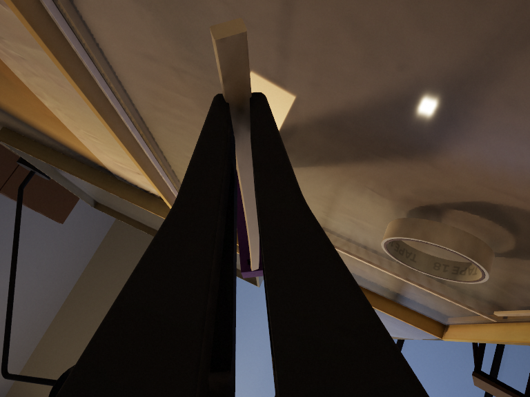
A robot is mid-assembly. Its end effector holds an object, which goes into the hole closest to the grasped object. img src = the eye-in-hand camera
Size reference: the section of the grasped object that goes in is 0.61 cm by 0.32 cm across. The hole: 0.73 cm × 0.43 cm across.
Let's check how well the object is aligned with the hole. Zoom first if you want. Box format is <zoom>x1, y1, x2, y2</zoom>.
<zoom>210, 210, 310, 310</zoom>
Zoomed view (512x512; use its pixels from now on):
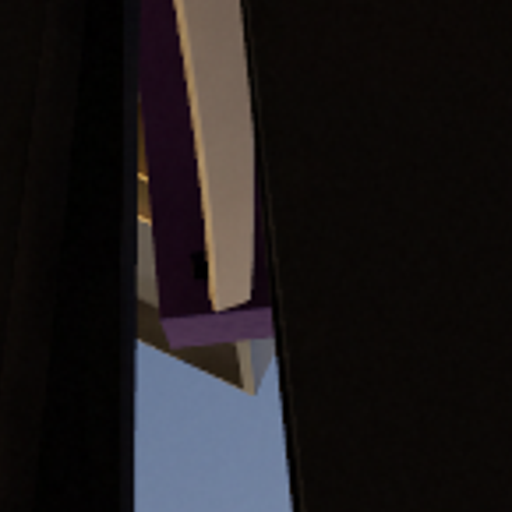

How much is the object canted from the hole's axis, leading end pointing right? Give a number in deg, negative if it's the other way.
-0.3

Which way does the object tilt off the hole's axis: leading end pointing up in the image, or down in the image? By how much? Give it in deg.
0.7° down

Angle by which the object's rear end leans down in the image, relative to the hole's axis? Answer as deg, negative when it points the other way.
-0.7

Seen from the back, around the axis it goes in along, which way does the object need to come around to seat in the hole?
Clockwise

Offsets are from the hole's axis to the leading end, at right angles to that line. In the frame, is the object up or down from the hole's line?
It's down from the line in the frame.

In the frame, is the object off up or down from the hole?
down

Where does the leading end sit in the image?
(230, 296)

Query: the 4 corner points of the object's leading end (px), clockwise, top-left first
(208, 292), (244, 280), (251, 299), (215, 312)

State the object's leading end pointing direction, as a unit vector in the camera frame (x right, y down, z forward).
[-0.01, 0.34, 0.94]

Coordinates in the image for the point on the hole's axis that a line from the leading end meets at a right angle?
(213, 260)

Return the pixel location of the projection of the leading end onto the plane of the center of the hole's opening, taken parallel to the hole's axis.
(230, 298)

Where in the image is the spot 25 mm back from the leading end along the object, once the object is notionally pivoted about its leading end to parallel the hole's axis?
(226, 269)
